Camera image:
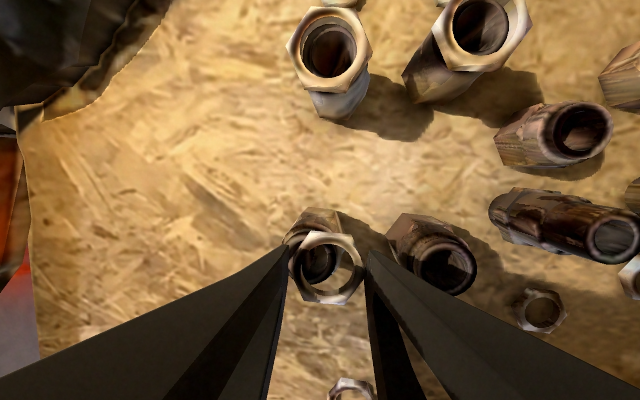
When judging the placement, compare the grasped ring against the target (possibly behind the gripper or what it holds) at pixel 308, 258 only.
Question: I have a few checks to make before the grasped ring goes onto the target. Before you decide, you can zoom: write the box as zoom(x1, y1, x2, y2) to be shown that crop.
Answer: zoom(240, 180, 390, 330)
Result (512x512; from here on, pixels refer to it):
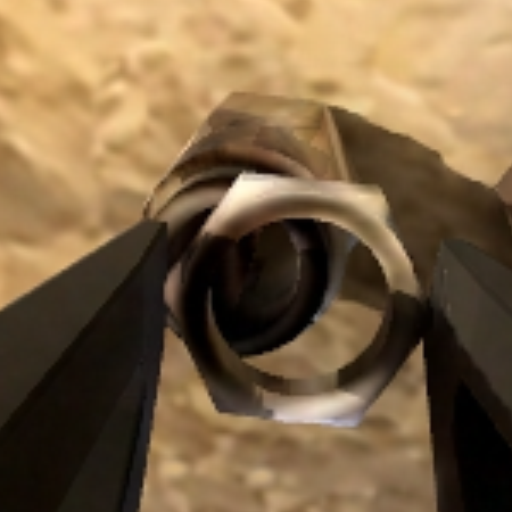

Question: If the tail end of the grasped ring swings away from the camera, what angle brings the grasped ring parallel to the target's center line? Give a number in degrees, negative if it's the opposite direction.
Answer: 2

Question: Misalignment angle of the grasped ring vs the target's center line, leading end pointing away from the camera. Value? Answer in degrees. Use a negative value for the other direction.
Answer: 2

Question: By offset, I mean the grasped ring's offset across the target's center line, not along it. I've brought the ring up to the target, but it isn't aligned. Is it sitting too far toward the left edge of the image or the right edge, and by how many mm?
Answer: The right edge, 7.5 mm

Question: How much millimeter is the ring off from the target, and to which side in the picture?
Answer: 7.5 mm to the right

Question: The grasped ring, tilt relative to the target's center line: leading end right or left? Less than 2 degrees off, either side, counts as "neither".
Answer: Left
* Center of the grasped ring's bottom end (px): [298, 293]
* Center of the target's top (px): [233, 268]
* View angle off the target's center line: 22 degrees
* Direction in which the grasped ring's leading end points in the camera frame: [0.00, -0.10, 0.99]
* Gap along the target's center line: 0.28 cm
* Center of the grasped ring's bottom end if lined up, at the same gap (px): [230, 277]
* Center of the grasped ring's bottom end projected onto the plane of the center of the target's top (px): [299, 284]
